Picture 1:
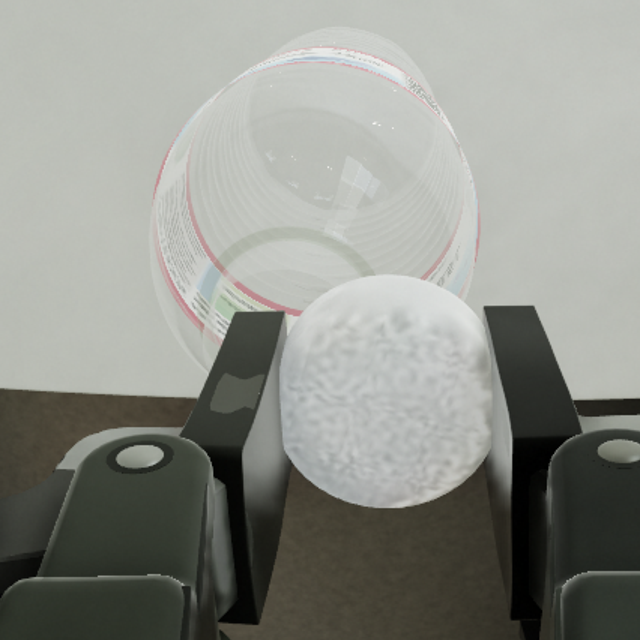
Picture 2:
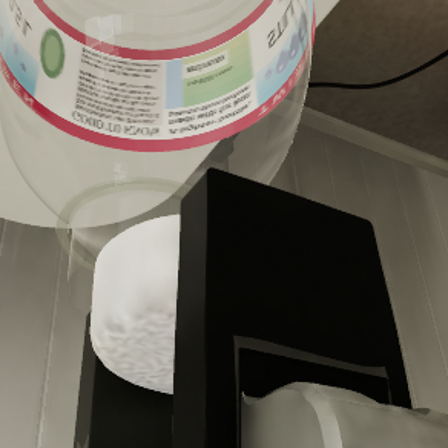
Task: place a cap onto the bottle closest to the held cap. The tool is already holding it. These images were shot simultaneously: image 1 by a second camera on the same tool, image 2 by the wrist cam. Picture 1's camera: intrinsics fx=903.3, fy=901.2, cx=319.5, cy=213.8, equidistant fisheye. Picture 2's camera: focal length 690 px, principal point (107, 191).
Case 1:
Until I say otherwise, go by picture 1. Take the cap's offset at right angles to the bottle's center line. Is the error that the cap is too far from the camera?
Yes

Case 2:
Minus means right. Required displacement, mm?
14.0 mm

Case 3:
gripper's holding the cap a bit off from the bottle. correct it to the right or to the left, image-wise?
to the left

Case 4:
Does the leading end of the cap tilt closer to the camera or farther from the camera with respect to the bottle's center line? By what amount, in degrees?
farther, 1°
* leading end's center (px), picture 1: (388, 376)
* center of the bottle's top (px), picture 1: (284, 348)
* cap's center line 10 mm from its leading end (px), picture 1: (387, 410)
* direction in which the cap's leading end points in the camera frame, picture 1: [0.08, -0.24, 0.97]
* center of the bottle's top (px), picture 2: (141, 293)
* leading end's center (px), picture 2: (202, 274)
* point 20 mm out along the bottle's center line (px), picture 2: (137, 426)
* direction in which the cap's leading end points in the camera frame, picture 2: [0.09, -0.79, 0.61]
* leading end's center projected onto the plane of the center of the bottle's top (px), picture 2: (201, 252)
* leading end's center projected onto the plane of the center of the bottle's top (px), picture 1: (388, 365)
